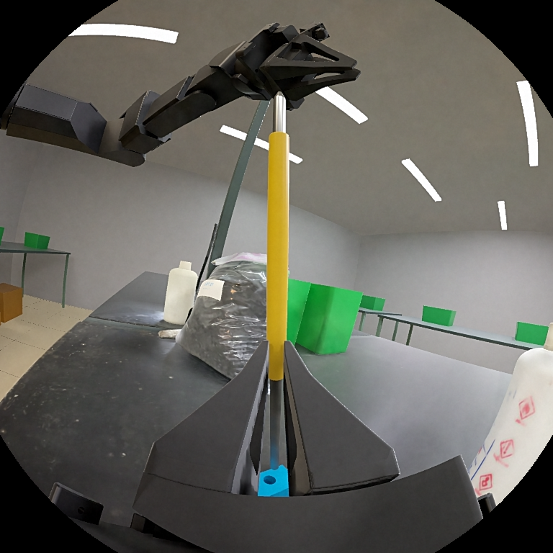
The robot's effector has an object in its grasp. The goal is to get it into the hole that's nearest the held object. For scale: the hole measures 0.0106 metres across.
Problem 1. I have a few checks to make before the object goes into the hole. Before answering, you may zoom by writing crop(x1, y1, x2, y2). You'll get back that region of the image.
crop(240, 410, 340, 510)
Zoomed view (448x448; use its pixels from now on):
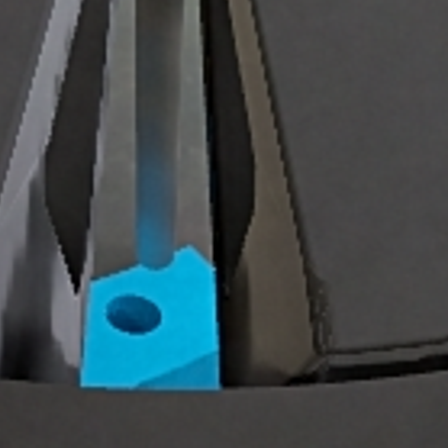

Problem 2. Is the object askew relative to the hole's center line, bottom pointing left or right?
Right

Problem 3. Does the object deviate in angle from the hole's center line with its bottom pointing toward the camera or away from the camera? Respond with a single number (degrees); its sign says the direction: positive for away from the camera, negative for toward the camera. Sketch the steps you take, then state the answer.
Bottom at [155, 257]
50 mm back along its center line: [158, 83]
If it were straight, that would be at [214, 55]
The difference has a component of 33.8 px toward the camera
At about 3.82 px/mm, that's 33.8 / 3.82 = 8.8 mm
Its upper end leans asin(8.8 / 50) = 10° that way, so its bottom points away from the camera
Answer: 10
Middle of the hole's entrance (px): [133, 314]
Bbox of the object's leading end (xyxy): [137, 244, 174, 271]
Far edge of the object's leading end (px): [159, 243]
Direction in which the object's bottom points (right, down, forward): [-0.01, 0.99, 0.13]
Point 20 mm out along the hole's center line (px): [152, 253]
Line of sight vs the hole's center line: 39°
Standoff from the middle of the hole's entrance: 20.6 mm
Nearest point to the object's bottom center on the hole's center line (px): [152, 251]
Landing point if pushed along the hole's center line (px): [136, 320]
